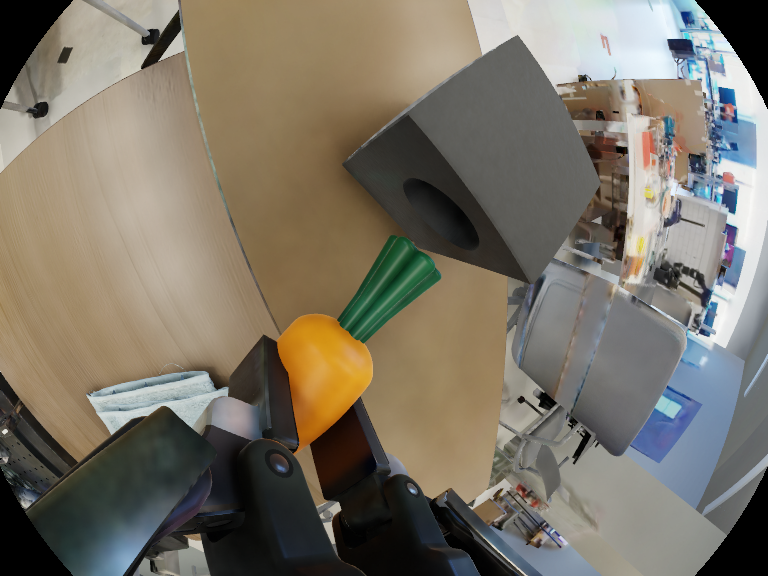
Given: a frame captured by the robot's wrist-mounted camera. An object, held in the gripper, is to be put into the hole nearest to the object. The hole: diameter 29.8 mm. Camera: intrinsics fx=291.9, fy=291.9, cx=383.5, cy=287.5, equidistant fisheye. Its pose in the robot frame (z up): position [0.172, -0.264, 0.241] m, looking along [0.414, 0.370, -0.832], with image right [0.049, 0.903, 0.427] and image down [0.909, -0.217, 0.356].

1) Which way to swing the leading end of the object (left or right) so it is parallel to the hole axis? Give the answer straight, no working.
Right
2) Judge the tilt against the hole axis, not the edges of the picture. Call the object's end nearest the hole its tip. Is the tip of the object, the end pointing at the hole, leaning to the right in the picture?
No
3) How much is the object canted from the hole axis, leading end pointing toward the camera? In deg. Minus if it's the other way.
0
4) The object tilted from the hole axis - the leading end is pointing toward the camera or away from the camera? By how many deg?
0 degrees
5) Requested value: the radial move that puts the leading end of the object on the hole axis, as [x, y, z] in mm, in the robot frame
[-3.5, -2.7, 1.2]
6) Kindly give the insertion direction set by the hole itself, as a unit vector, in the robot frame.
[-0.62, 0.79, 0.00]
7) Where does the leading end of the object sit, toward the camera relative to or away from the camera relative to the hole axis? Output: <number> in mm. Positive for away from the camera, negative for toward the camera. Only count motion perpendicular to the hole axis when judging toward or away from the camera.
3.5
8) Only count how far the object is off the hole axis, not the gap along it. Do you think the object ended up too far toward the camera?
No
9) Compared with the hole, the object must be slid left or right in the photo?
Left
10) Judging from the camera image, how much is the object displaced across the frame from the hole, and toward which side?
3.0 mm toward the right
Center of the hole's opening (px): (439, 215)
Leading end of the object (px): (418, 252)
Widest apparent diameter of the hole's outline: 100 px
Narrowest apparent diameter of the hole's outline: 34 px
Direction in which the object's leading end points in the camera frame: [0.66, -0.75, 0.04]
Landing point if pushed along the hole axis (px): (444, 225)
